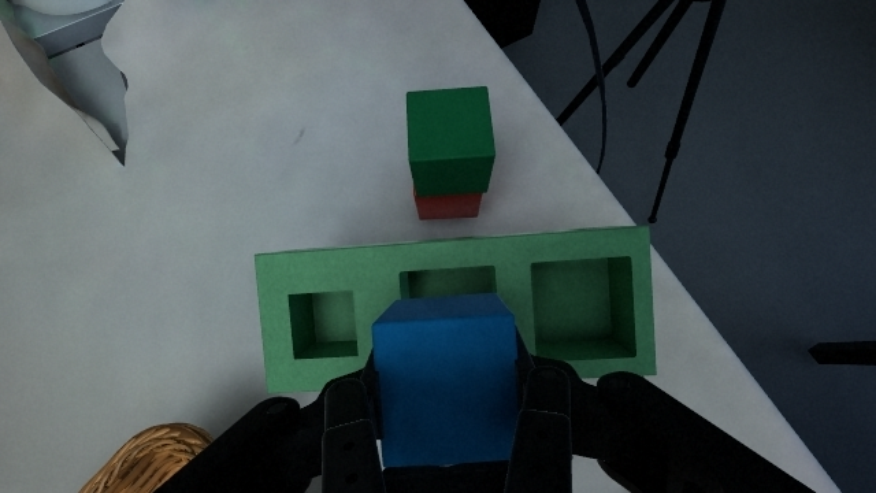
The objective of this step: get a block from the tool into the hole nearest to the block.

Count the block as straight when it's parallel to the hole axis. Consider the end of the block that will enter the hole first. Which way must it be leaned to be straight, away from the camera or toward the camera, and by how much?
Toward the camera, 2°

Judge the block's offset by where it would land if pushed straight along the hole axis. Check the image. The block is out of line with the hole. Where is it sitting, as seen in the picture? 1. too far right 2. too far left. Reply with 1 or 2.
1

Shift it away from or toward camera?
Toward

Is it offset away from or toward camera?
Away

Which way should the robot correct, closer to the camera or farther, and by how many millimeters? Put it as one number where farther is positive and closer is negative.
-10.7 mm
